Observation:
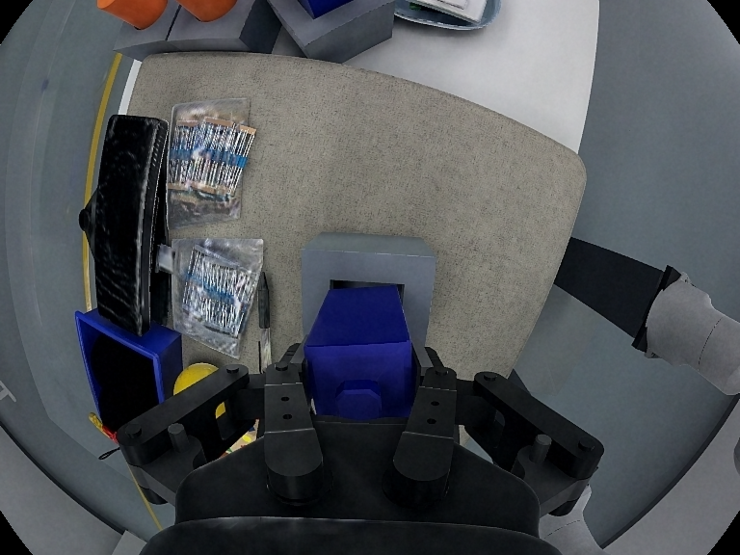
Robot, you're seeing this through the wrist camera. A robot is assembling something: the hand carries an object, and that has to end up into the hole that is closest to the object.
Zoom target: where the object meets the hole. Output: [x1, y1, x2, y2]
[260, 180, 540, 460]
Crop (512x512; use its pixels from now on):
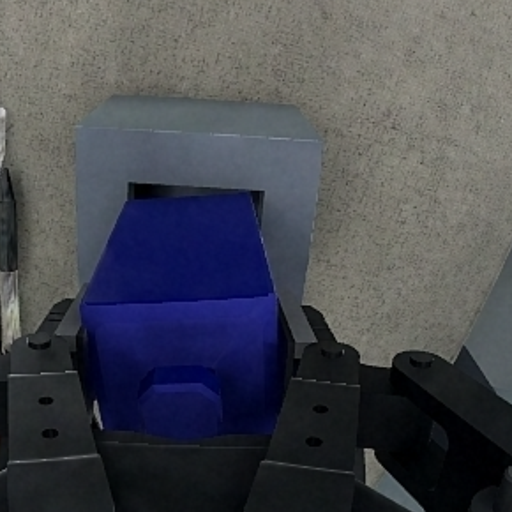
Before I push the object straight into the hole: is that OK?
Not yet. Roll the object 7.2° clockwise, as seen from its rear end. Then slide it straight in.
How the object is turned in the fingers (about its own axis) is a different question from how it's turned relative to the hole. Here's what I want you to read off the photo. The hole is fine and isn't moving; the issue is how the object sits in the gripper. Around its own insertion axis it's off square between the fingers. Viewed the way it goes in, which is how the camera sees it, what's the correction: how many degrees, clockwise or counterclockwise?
5.7 degrees clockwise
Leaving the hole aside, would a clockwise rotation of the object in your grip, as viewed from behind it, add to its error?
No
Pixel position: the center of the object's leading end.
(191, 253)
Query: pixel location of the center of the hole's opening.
(192, 248)
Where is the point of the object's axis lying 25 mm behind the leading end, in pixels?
(190, 284)
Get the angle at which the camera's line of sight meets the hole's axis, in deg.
24.5
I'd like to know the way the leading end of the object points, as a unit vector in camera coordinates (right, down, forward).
[0.01, -0.26, 0.96]
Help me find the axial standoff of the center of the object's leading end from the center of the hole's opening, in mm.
6
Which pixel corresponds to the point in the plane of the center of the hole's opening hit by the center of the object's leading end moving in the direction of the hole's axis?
(192, 247)
